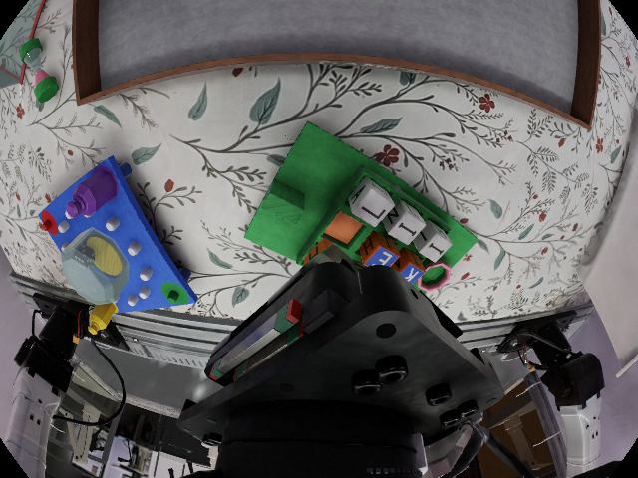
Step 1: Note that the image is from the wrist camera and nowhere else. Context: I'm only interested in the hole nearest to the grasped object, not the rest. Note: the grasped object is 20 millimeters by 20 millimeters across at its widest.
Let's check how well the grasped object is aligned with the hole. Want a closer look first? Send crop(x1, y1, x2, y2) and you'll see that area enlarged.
crop(260, 160, 400, 300)
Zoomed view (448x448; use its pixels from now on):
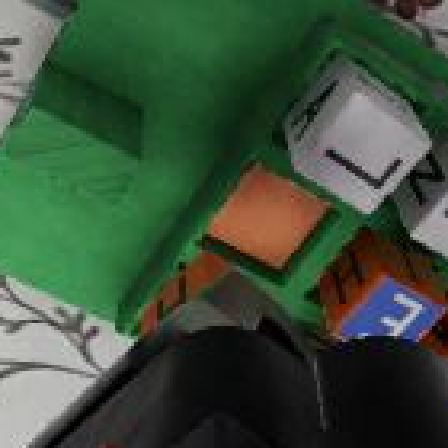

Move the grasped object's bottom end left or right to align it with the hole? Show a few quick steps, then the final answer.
Leading end at [210, 307], hole at [268, 227]
Gap along the axis ≈ 25.8 mm
Pushed straight in, it lands at [205, 233]
Its miss has a component of 64.0 px left
Scale that way ≈ 4.6 px/mm
Offset = 64.0 / 4.6 = 13.9 mm
Final answer: Right

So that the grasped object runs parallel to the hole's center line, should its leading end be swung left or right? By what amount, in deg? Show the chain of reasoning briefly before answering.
Leading end at [210, 307]
10 mm back along its center line: [213, 338]
If it were straight, that would be at [212, 341]
The difference has a component of 0.6 px right
At about 5.48 px/mm, that's 0.6 / 5.48 = 0.1 mm
Its back end leans asin(0.1 / 10) = 1° that way, so its leading end points left
Final answer: 1 degree right

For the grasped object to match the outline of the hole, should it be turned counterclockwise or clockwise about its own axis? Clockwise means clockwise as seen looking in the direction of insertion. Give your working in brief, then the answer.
Across its leading end, its midline runs from [176, 339] to [246, 273]
Matched to the hole, that would run from [183, 343] to [238, 269]
So it's rolled about 10° clockwise
Final answer: Counterclockwise
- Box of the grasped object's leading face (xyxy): [137, 243, 283, 365]
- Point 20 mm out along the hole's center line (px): [279, 282]
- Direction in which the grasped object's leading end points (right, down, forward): [-0.02, -0.50, 0.86]
